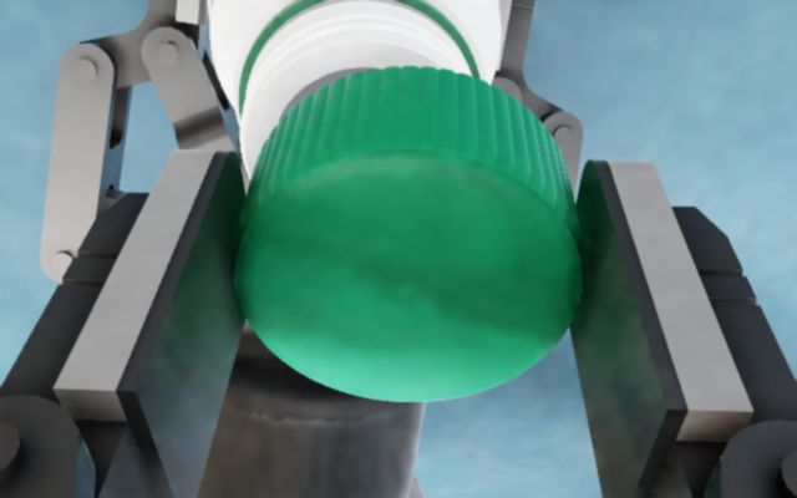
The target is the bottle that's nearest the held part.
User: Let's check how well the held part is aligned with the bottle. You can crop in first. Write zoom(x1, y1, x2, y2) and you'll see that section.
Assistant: zoom(150, 0, 640, 490)
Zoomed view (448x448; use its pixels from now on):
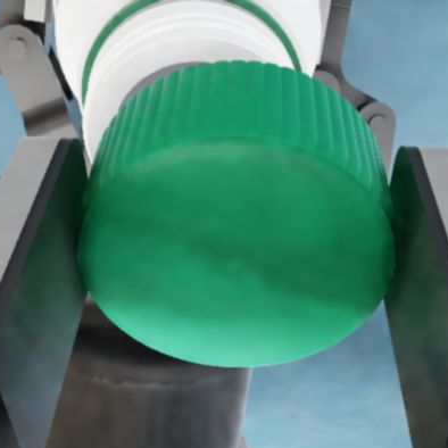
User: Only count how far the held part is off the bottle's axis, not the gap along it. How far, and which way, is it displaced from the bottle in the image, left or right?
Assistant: 5.4 mm right
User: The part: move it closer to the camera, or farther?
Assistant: Closer
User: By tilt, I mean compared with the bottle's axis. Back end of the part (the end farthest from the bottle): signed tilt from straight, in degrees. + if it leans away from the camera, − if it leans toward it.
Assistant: 2.9°
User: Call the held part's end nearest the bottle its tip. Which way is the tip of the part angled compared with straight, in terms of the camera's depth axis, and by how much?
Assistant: Toward the camera, 2.9°
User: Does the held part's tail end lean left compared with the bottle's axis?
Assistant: yes
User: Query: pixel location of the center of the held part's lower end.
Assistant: (238, 190)
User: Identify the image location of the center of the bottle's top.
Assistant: (196, 141)
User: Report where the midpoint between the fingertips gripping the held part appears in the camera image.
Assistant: (236, 221)
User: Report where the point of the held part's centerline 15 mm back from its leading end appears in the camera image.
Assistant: (235, 261)
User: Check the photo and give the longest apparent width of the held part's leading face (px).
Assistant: 290 px
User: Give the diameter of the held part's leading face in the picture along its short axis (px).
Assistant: 232 px
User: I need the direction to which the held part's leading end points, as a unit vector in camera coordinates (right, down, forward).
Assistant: [0.03, -0.65, 0.76]
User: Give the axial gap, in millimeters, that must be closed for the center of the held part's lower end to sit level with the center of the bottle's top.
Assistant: 10.1 mm
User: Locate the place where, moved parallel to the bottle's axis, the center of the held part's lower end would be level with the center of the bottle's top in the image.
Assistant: (232, 155)
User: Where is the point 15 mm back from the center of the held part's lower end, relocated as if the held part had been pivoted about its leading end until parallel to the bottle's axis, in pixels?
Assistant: (247, 256)
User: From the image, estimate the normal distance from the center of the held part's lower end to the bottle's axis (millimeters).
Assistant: 6.3 mm
